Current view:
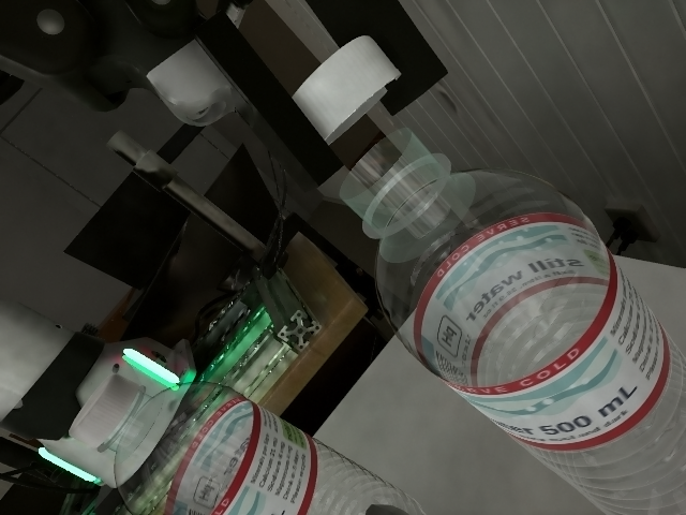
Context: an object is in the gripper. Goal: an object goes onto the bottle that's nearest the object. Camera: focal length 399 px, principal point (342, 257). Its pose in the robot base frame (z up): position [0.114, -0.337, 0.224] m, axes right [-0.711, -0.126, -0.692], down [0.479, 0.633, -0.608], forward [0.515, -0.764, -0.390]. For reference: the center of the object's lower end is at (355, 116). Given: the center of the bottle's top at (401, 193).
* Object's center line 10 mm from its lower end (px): (327, 82)
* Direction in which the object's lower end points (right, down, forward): [0.65, 0.74, 0.16]
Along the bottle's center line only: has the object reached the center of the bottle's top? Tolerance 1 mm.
No
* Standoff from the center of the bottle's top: 22 mm
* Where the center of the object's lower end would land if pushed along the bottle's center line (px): (414, 181)
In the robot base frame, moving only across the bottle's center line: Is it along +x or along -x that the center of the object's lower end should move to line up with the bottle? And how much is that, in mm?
4 mm +x
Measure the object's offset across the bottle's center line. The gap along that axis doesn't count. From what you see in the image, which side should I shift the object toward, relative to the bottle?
The left
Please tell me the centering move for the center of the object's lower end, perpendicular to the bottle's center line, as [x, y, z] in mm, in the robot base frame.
[4.0, 1.7, 0.0]
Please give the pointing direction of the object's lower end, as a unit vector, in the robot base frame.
[-0.02, 0.27, -0.96]
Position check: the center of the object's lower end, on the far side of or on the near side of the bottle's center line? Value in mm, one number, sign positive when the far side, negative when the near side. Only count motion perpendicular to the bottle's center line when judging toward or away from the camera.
0
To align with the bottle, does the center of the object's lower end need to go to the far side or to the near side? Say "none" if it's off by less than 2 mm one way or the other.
none
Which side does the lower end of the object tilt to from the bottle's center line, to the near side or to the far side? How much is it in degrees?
15° to the near side
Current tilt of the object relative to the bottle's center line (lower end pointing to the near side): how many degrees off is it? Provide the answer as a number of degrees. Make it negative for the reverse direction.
15
